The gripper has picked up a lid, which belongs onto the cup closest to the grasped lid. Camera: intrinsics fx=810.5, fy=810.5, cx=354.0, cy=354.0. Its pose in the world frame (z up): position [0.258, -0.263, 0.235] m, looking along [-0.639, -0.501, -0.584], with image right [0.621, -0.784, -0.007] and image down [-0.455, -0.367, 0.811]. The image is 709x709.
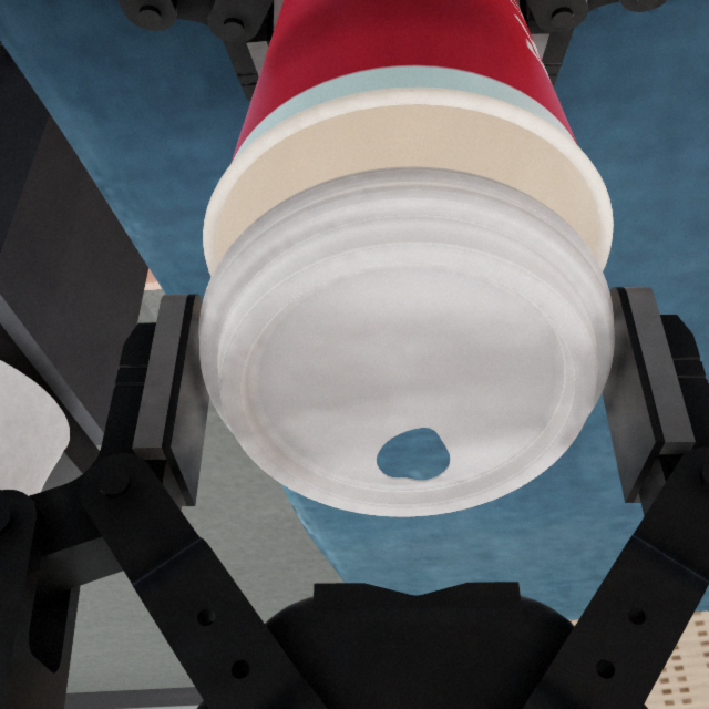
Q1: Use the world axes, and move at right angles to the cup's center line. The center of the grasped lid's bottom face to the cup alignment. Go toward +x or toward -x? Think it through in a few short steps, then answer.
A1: Move to the right ≈ 1.1 mm, along [0.68, -0.74, 0.00]
Move further from the camera ≈ -14.4 mm, along [-0.74, -0.68, 0.00]
x: 1.1 × 0.68 + -14.4 × -0.74 = 11.4 mm
Answer: +x
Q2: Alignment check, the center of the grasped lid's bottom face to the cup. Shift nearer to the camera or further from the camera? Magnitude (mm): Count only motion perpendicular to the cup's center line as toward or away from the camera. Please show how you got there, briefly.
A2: Leading end at (404, 351), cup at (406, 264)
Gap along the axis ≈ 10.6 mm
Pushed straight on, it lands at (402, 310)
Its miss has a component of 45.9 px further from the camera
Scale that way ≈ 3.19 px/mm
Offset = 45.9 / 3.19 = 14.4 mm
Answer: Nearer, 14.4 mm
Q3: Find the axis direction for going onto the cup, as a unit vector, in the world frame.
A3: [0.00, 0.00, -1.00]
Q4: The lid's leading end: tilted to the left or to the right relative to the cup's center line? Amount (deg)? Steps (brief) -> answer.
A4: Leading end at (404, 351)
10 mm back along its center line: (405, 384)
If it were straight, that would be at (405, 392)
The difference has a component of 0.6 px to the right
At about 5.14 px/mm, that's 0.6 / 5.14 = 0.1 mm
Its back end leans asin(0.1 / 10) = 1° that way, so its leading end points to the left
Answer: Left, 1°
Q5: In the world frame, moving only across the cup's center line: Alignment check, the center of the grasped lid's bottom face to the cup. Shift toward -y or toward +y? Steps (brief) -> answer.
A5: Move to the right ≈ 1.1 mm, along [0.68, -0.74, 0.00]
Move further from the camera ≈ -14.4 mm, along [-0.74, -0.68, 0.00]
y: 1.1 × -0.74 + -14.4 × -0.68 = 9.0 mm
Answer: +y
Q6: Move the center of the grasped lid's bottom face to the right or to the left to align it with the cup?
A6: Right
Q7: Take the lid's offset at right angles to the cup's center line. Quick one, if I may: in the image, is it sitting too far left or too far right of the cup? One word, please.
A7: left
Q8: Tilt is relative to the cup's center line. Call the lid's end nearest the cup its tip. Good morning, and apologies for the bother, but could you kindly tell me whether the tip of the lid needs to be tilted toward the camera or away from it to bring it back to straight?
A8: Toward
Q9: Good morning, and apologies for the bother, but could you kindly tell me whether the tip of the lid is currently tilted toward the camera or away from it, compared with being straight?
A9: Away
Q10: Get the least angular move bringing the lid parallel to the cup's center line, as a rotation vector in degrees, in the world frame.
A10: [9, -10, 0]
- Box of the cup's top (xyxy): [203, 94, 614, 377]
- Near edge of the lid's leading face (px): (395, 166)
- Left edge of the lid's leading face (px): (203, 360)
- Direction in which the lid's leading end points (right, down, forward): [0.01, -0.65, 0.76]
